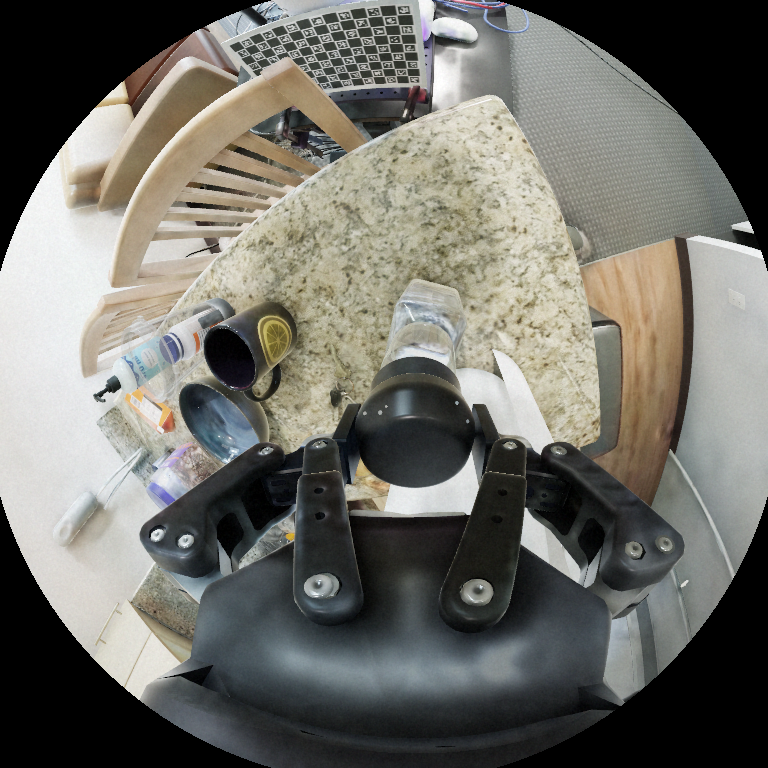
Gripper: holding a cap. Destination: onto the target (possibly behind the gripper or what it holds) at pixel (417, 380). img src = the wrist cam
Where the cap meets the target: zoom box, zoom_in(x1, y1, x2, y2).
zoom_in(310, 300, 480, 470)
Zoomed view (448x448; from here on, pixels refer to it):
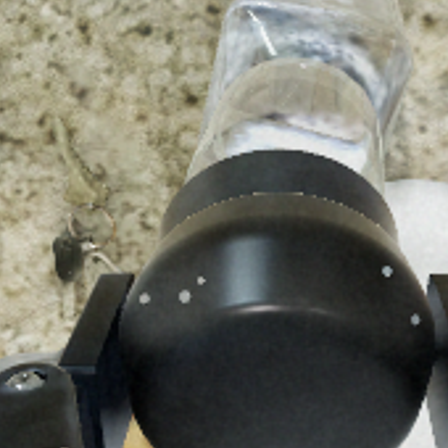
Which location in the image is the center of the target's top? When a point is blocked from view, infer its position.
(282, 212)
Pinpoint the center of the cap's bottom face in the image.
(278, 255)
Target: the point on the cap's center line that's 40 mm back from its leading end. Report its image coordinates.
(275, 410)
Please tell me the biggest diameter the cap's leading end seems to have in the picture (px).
242 px
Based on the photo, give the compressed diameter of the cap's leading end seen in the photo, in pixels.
195 px
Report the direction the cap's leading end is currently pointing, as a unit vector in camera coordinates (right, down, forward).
[0.10, -0.56, 0.82]
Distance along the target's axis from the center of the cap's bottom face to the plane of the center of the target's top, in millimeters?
16 mm
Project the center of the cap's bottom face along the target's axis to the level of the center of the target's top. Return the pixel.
(285, 214)
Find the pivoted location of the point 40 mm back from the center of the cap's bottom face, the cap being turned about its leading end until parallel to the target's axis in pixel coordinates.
(251, 397)
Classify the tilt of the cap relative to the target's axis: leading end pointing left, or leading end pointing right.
Left
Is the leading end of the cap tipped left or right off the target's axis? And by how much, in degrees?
Left, 6°
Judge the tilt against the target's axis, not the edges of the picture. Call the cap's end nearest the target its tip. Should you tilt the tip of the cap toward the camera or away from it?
away
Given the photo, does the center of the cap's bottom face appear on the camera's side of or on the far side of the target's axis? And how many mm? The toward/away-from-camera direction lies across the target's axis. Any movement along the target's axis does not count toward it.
0 mm
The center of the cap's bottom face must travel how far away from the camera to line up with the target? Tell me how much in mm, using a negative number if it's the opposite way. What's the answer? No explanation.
0
